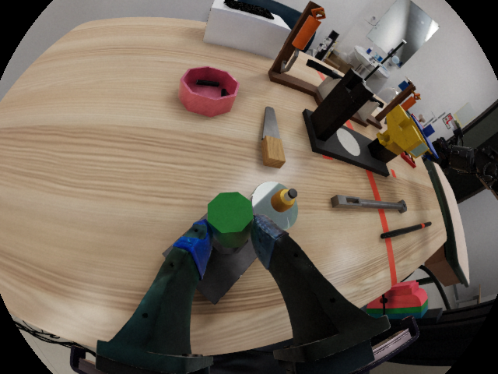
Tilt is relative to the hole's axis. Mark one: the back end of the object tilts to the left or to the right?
left
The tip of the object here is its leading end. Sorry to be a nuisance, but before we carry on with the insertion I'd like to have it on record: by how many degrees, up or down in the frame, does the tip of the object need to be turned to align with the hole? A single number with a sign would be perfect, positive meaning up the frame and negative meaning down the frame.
+8°
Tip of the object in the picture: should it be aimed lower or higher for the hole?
higher
